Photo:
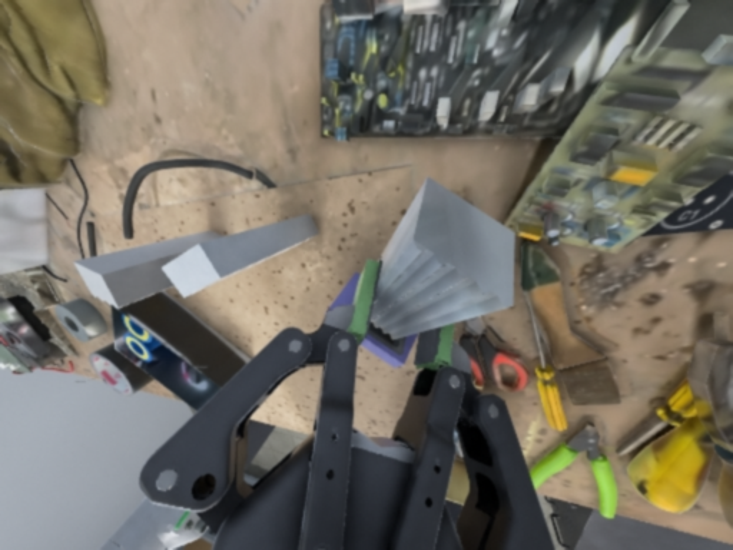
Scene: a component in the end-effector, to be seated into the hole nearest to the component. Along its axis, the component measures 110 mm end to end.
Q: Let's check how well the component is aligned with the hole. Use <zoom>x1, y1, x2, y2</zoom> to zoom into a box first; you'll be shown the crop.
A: <zoom>230, 100, 520, 390</zoom>
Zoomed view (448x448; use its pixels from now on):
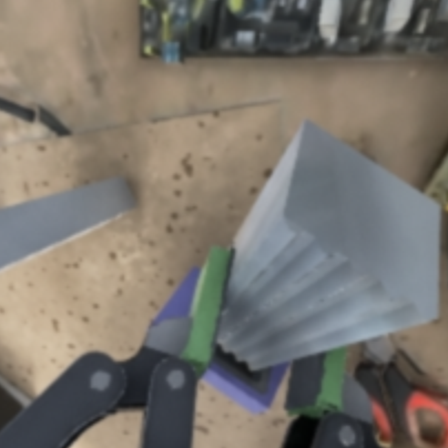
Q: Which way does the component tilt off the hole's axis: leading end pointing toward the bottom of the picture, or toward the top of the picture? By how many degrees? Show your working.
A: Leading end at (231, 323)
50 mm back along its center line: (266, 295)
If it were straight, that would be at (268, 281)
The difference has a component of 13.9 px toward the bottom of the picture
At about 2.51 px/mm, that's 13.9 / 2.51 = 5.5 mm
Its tail end leans asin(5.5 / 50) = 6° that way, so its leading end points toward the top of the picture
So: Up, 6°
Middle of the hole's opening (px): (234, 335)
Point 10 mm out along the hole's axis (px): (240, 329)
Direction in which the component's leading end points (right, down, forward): [-0.19, 0.35, 0.92]
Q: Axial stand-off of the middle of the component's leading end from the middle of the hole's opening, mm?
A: Can't tell exactly from this far: probably 4 to 23 mm. A closer look would settle it.
